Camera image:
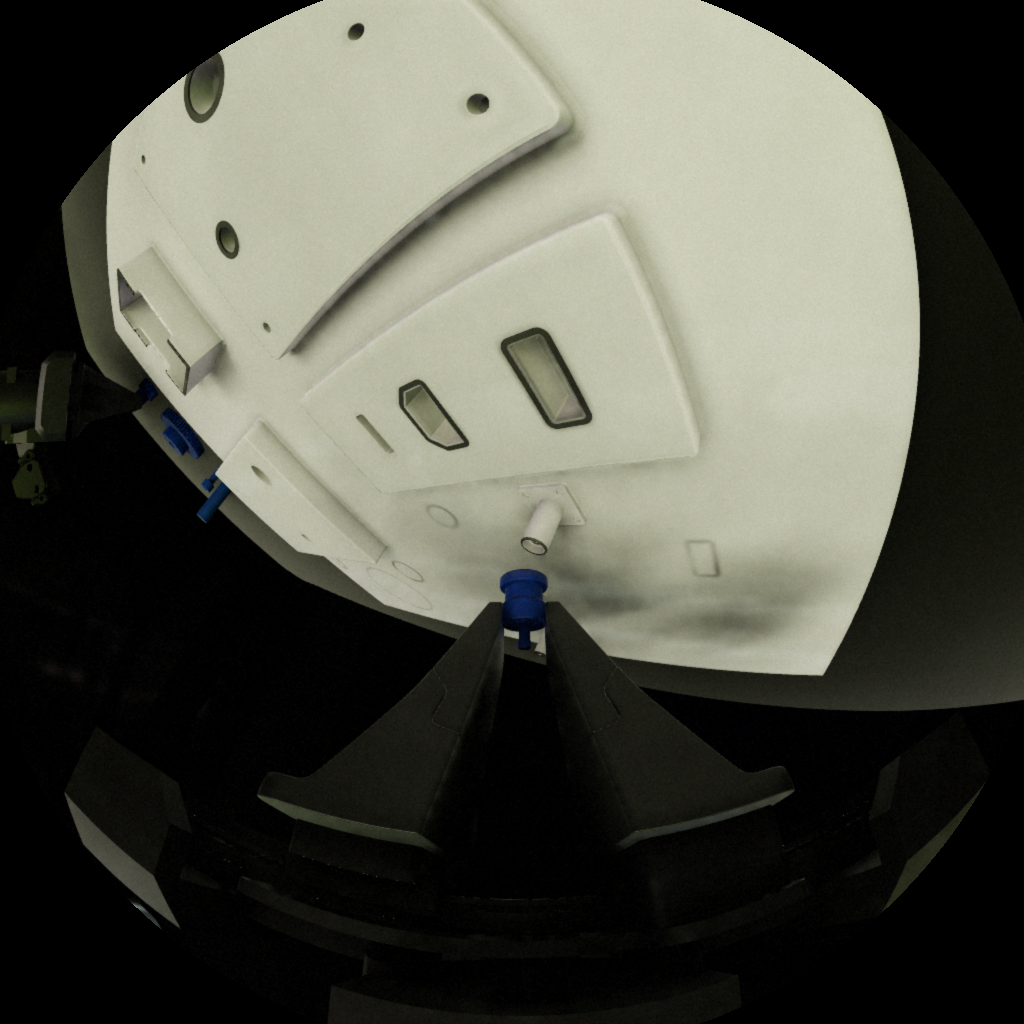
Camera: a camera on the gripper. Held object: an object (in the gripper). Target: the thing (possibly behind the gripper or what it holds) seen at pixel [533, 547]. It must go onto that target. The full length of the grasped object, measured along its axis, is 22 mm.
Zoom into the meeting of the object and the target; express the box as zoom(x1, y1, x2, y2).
zoom(430, 480, 610, 660)
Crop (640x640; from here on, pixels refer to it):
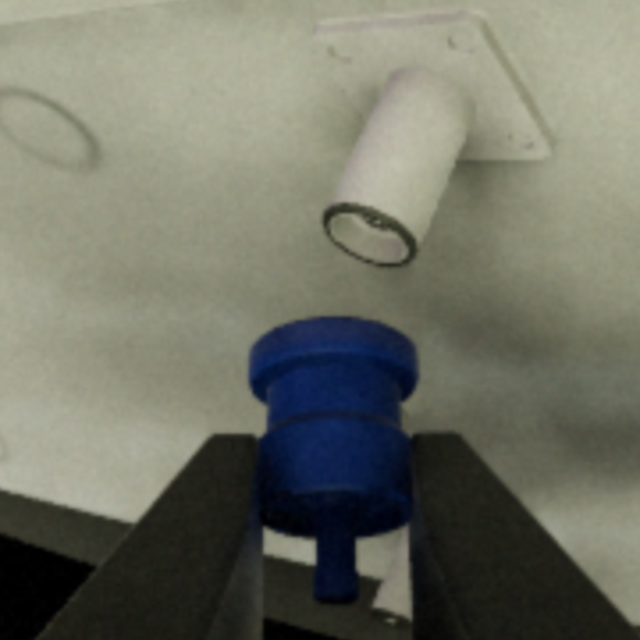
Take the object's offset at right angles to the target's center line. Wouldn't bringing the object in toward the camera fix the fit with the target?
Yes
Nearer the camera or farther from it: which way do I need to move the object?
Nearer the camera.
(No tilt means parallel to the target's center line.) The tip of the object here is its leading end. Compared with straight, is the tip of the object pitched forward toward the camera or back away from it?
The tip is pitched back away from the camera.
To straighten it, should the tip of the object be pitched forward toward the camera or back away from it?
The tip should be pitched forward toward the camera.
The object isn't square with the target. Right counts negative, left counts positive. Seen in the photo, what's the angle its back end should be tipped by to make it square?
22°
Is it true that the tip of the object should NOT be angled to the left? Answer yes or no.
yes
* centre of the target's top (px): (367,239)
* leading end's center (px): (333,352)
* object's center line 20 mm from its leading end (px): (336,578)
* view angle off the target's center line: 62 deg
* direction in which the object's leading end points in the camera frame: [0.00, -0.81, 0.59]
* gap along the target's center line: 0.68 cm
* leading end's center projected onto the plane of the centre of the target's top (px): (362,286)
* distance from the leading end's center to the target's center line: 0.86 cm
